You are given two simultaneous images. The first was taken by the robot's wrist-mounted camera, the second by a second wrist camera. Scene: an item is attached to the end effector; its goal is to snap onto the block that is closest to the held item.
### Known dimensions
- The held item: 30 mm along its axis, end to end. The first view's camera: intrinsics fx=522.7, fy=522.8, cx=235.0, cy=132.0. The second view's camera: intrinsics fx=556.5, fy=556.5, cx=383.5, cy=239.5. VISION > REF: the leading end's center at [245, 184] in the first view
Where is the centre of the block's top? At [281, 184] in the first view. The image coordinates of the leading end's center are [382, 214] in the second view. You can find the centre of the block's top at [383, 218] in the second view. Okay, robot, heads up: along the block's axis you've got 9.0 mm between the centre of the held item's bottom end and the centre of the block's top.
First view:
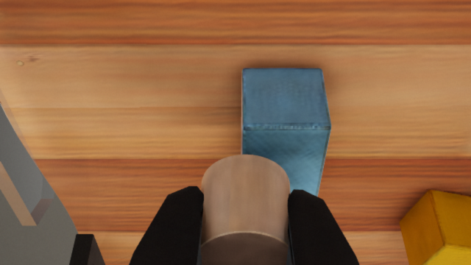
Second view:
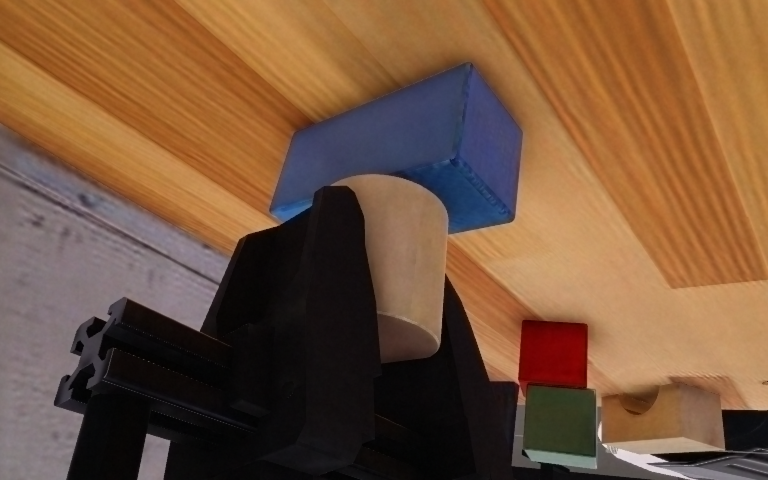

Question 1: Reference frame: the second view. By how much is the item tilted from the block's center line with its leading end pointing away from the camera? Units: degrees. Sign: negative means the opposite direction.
5

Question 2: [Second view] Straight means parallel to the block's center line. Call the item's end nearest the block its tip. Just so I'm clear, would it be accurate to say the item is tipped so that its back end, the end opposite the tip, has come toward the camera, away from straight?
Yes

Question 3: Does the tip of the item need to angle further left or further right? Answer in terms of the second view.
Further right

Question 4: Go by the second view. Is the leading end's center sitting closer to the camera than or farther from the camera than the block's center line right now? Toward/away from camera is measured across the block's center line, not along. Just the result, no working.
closer

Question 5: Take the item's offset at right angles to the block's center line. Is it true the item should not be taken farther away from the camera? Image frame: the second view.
No
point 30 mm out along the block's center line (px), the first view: [286, 259]
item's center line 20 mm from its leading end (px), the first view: [244, 233]
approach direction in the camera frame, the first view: [0.00, -0.75, 0.67]
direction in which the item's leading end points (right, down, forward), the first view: [0.02, -0.68, 0.74]
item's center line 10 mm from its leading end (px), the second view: [377, 252]
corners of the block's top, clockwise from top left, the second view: [265, 213], [454, 158], [517, 224], [334, 259]
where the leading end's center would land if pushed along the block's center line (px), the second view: [389, 180]
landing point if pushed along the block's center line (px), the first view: [245, 162]

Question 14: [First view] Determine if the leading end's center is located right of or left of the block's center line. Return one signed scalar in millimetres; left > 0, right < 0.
12

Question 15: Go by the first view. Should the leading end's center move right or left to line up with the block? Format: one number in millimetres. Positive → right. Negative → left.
12

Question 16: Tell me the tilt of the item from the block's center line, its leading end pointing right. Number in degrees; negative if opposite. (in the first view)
1

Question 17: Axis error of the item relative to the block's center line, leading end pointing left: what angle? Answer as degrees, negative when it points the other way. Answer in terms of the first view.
-1
